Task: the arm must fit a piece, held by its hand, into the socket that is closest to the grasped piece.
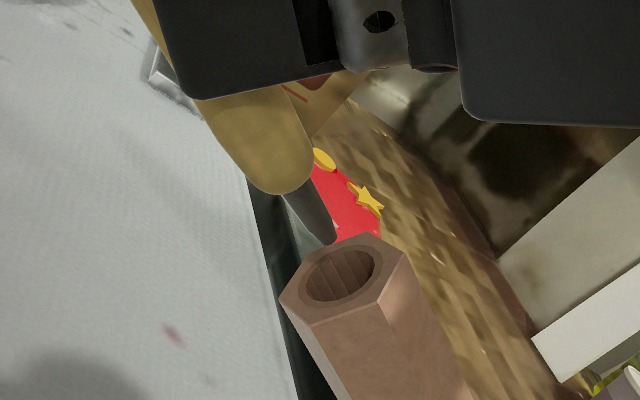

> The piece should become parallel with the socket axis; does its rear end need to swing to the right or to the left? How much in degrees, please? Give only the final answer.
right, 4°

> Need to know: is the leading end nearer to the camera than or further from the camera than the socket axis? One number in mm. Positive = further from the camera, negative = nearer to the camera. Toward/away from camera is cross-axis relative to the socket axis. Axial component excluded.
-3.7
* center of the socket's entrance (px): (339, 275)
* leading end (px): (330, 240)
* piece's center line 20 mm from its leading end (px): (284, 167)
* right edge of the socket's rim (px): (373, 257)
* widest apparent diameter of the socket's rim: 74 px
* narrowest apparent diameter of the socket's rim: 42 px
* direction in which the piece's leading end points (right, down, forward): [0.47, 0.75, 0.47]

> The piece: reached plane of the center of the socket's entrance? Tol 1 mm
no
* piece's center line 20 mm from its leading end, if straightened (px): (290, 164)
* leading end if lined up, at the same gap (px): (319, 236)
